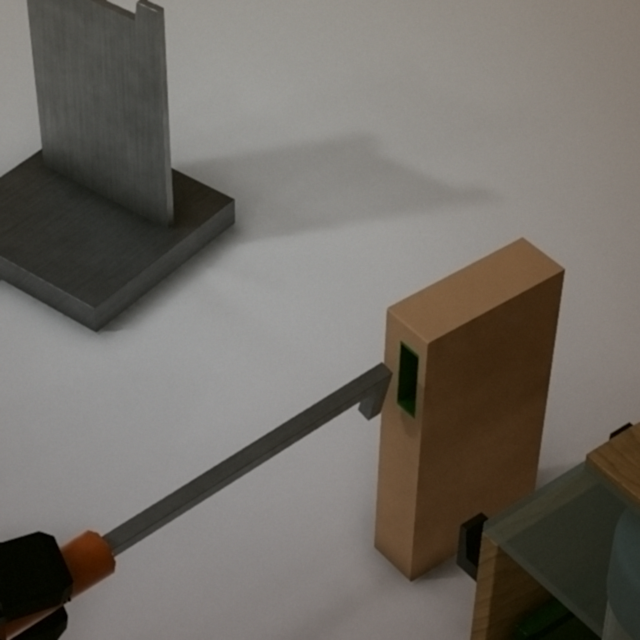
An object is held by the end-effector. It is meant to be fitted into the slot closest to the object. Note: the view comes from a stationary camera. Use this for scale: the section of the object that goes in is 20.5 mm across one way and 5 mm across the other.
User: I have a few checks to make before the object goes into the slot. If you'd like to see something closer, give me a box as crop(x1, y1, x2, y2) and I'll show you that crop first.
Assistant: crop(120, 260, 500, 640)
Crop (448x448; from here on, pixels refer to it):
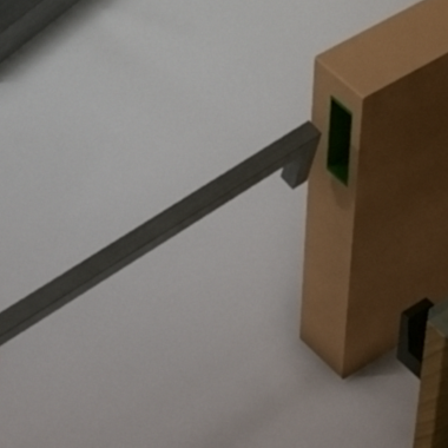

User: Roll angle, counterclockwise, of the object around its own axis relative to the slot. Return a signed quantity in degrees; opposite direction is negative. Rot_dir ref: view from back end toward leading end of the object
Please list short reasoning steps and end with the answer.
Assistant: Across its leading end, its midline runs from (301, 143) to (315, 157)
Matched to the slot, that would run from (301, 145) to (315, 155)
So it's rolled about 13° clockwise
=> -13

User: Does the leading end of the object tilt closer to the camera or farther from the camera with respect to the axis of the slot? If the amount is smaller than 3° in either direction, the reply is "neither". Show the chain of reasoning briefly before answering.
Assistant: Leading end at (308, 150)
50 mm back along its center line: (150, 250)
If it were straight, that would be at (142, 240)
The difference has a component of 2.0 px closer to the camera
At about 1.72 px/mm, that's 2.0 / 1.72 = 1.2 mm
Its back end leans asin(1.2 / 50) = 1° that way, so its leading end points farther from the camera
=> neither

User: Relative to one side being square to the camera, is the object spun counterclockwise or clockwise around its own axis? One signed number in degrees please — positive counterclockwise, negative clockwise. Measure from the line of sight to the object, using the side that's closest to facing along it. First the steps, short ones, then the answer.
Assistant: Across its leading end, its midline runs from (301, 143) to (315, 157)
Square to the camera, that would run from (302, 141) to (313, 159)
So it's rolled about 23° counterclockwise
=> 23

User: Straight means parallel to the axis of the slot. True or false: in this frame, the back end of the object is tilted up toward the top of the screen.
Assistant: False

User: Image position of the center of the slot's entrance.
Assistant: (339, 141)

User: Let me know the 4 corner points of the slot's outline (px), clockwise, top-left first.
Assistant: (331, 98), (351, 115), (346, 183), (327, 166)

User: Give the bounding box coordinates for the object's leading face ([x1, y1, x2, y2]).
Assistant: [294, 119, 322, 181]

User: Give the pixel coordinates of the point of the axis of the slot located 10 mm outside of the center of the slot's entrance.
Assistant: (307, 158)

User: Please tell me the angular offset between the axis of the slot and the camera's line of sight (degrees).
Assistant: 61

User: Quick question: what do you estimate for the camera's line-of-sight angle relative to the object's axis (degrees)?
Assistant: 60

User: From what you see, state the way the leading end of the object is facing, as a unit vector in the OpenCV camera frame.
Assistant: [0.75, -0.45, 0.49]

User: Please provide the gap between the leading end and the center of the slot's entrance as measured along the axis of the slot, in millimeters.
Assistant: 8.2

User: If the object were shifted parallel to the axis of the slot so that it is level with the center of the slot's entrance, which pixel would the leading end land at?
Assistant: (334, 136)
